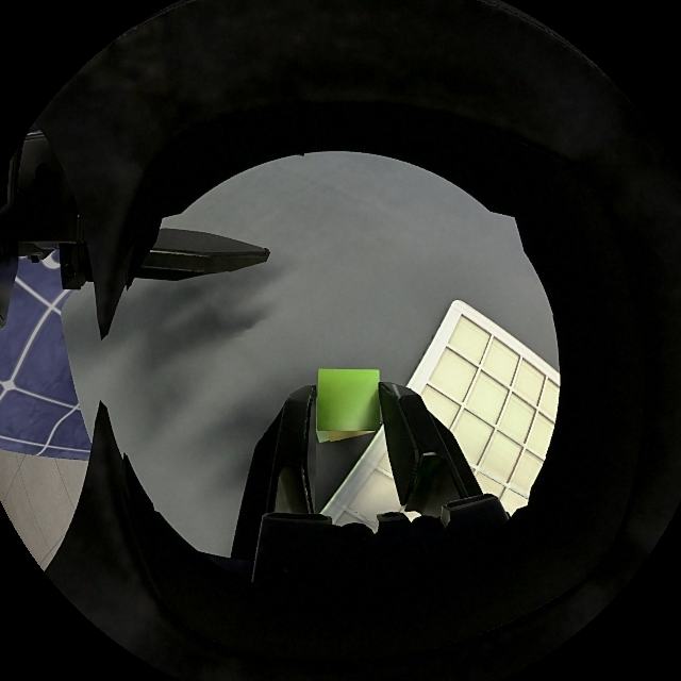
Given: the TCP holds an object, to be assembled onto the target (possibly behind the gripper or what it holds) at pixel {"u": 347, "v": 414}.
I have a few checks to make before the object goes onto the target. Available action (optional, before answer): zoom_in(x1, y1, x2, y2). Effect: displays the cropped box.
zoom_in(270, 340, 410, 480)
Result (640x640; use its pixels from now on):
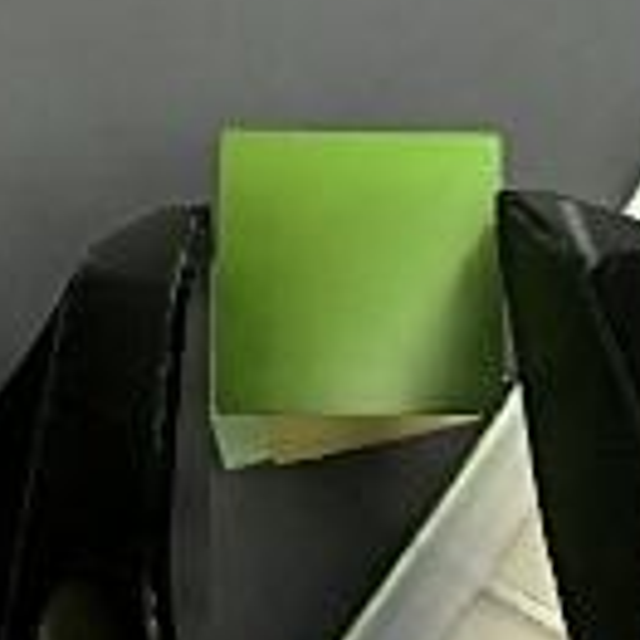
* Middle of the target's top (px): (356, 339)
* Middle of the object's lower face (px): (359, 275)
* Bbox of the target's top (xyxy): [227, 213, 486, 466]
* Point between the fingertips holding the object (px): (360, 230)

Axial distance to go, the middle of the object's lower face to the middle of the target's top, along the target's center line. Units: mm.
Hard to tell from nearly end-on: about 30 to 46 mm. A look from the side would settle it.
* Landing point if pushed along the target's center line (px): (342, 320)

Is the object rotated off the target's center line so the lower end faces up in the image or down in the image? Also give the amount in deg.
Unclear from this view: somewhere between 11° up and 34° down. I'd look again from closer, or from another side.

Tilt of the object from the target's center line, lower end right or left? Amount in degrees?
Can't tell exactly from this view: somewhere between 36° left and 8° right. A closer look or another angle would help.

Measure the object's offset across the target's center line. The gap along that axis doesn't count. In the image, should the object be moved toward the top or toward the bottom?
Bottom

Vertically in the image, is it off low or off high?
High

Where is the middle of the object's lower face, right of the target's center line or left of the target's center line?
Left

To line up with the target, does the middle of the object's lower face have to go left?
No

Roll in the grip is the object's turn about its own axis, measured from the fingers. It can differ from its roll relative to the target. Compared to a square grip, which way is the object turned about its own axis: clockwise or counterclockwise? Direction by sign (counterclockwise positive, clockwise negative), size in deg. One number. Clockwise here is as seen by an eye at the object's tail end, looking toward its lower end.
-1

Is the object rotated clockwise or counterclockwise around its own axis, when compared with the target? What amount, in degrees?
Clockwise, 13°

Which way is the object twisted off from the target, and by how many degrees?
Clockwise, 13°
